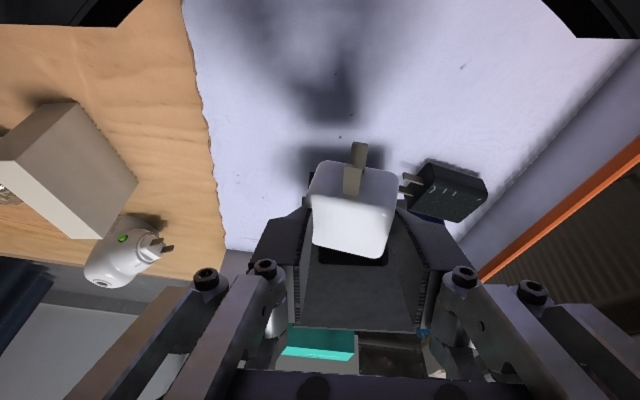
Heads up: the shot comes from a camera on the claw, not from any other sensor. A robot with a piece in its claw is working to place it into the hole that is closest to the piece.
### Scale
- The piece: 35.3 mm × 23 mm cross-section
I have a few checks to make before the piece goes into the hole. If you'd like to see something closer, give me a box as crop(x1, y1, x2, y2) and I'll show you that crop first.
crop(230, 130, 420, 320)
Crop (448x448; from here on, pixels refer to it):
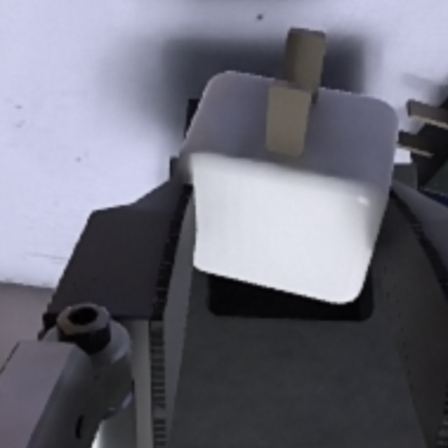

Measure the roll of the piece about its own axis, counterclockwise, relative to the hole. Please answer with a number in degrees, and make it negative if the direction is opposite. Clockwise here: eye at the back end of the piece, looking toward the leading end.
-13

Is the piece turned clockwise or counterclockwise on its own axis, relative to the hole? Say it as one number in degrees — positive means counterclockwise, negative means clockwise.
-13

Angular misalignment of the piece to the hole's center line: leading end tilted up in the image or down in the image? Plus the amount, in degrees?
Down, 17°

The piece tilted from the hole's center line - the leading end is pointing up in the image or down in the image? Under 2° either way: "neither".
Down

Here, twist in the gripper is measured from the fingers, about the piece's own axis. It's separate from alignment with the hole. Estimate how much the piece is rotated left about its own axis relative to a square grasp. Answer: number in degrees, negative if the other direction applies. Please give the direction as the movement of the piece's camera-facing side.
+13
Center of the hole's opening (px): x=289, y=264
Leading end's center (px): x=279, y=246
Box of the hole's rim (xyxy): [205, 209, 374, 322]
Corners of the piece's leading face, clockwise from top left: x=220, y=190, x=363, y=221, x=347, y=309, x=191, y=271
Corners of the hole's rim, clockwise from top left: x=210, y=209, x=370, y=214, x=374, y=322, x=205, y=315
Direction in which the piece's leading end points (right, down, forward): [0.02, 0.63, 0.78]
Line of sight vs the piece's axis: 33°
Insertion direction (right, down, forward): [0.04, 0.38, 0.92]
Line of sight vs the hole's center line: 15°

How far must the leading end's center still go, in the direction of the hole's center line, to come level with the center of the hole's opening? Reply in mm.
Hard to tell from nearly end-on: roughly 0 to 14 mm. A look from the side would help.
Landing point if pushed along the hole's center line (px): x=276, y=261
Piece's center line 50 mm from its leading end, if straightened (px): x=298, y=150
